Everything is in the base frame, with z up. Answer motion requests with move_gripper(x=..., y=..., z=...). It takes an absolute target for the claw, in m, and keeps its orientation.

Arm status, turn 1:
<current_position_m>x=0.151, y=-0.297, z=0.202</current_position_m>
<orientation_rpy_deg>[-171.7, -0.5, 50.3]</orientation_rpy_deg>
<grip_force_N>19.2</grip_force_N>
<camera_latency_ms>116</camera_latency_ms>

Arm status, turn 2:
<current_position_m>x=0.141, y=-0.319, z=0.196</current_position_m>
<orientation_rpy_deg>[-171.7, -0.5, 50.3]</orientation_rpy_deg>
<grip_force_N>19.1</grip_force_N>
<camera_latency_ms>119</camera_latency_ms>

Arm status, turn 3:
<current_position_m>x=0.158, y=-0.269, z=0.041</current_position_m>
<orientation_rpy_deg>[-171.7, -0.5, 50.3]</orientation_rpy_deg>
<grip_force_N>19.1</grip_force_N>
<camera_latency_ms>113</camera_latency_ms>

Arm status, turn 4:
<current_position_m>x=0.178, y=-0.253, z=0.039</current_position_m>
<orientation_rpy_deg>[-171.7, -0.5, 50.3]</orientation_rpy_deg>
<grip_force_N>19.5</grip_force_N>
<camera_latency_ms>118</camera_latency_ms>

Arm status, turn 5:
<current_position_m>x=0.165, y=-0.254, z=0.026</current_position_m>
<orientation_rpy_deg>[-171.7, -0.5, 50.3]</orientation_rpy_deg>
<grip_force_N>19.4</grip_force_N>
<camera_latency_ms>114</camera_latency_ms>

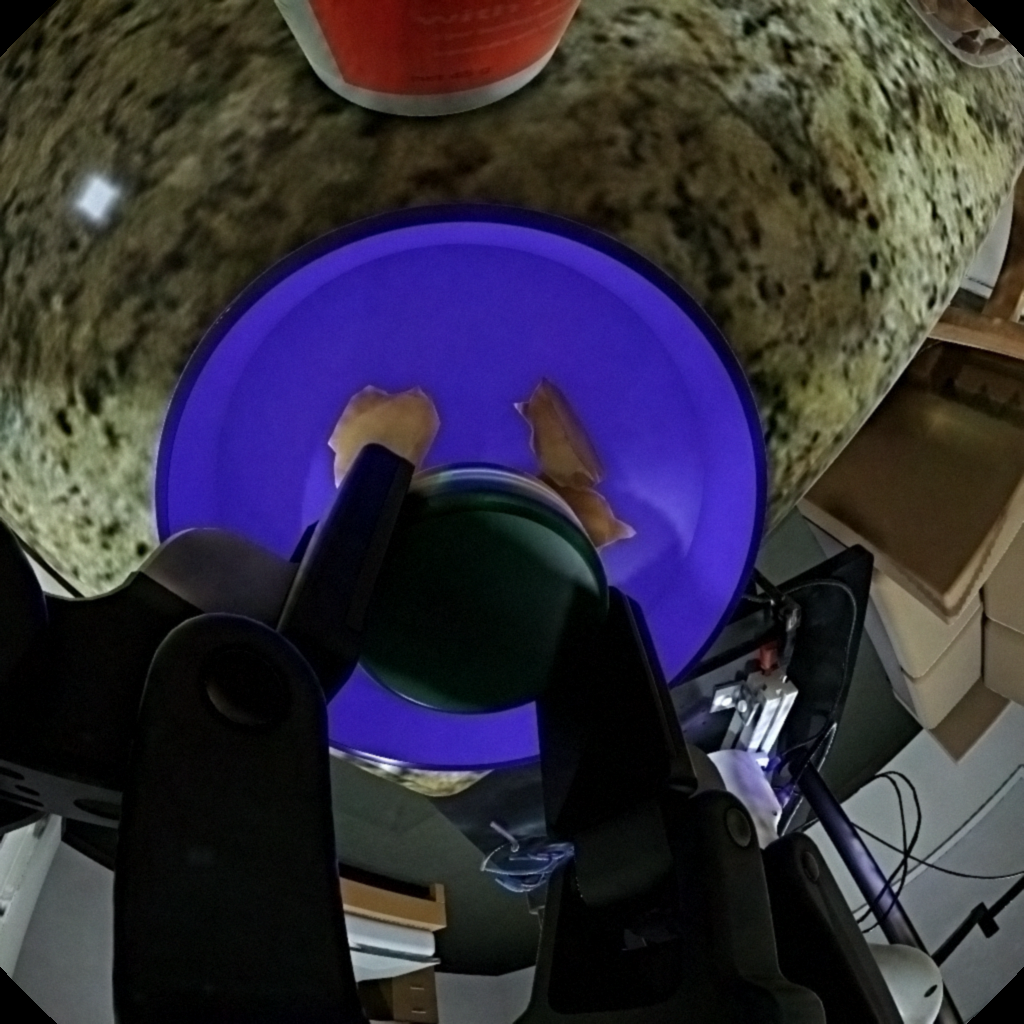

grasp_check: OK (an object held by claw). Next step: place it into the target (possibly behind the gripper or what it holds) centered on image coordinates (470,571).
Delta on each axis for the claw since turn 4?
x=-0.013, y=-0.001, z=-0.013

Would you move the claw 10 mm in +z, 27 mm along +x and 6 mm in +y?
move_gripper(x=0.192, y=-0.248, z=0.036)

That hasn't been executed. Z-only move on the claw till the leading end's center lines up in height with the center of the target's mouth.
move_gripper(x=0.165, y=-0.254, z=0.025)
